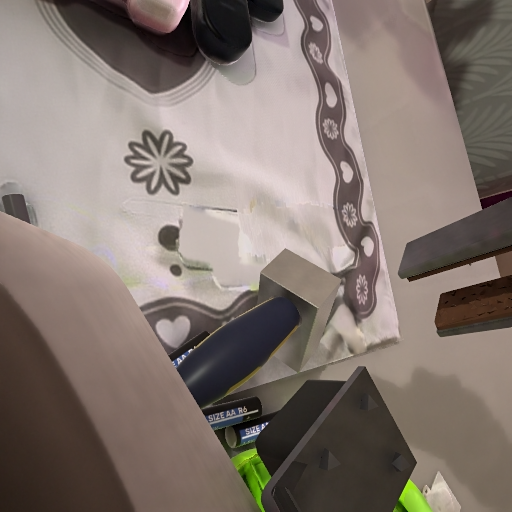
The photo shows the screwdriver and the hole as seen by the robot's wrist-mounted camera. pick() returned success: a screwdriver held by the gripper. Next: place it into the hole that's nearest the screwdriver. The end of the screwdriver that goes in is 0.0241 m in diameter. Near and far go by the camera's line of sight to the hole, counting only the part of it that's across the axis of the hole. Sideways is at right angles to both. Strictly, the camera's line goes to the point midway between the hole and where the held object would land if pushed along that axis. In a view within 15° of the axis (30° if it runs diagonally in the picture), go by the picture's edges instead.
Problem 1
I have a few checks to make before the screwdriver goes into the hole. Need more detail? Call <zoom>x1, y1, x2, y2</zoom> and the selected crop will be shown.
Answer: <zoom>160, 230, 400, 470</zoom>
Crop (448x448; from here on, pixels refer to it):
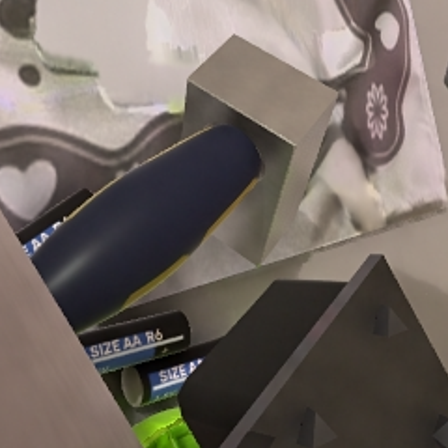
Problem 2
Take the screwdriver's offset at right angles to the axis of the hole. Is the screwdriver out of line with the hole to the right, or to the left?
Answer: right
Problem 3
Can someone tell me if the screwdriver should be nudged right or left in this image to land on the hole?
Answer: It should be nudged left.
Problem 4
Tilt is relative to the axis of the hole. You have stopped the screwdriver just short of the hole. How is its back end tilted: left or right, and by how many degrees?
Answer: Left, 9°
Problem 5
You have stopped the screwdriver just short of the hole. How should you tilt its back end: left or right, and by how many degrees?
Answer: Right, 9°
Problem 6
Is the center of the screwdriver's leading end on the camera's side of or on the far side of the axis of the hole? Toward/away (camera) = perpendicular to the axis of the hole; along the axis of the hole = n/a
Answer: camera's side
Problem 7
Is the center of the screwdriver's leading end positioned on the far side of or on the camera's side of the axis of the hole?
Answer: camera's side
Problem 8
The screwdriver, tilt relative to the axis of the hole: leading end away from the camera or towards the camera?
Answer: away
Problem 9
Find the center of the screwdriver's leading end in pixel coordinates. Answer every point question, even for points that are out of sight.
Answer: (240, 149)
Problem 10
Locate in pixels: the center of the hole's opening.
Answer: (232, 153)
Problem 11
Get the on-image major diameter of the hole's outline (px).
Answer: 77 px
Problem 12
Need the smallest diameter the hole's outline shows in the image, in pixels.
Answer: 41 px
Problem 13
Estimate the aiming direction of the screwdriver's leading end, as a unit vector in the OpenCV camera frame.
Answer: [0.70, -0.43, 0.57]
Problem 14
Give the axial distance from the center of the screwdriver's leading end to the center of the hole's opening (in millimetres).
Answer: 3.3 mm
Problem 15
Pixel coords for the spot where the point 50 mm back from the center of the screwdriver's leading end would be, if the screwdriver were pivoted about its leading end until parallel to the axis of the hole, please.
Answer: (136, 267)
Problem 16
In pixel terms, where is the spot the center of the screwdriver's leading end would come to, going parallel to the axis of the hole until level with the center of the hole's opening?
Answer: (245, 143)
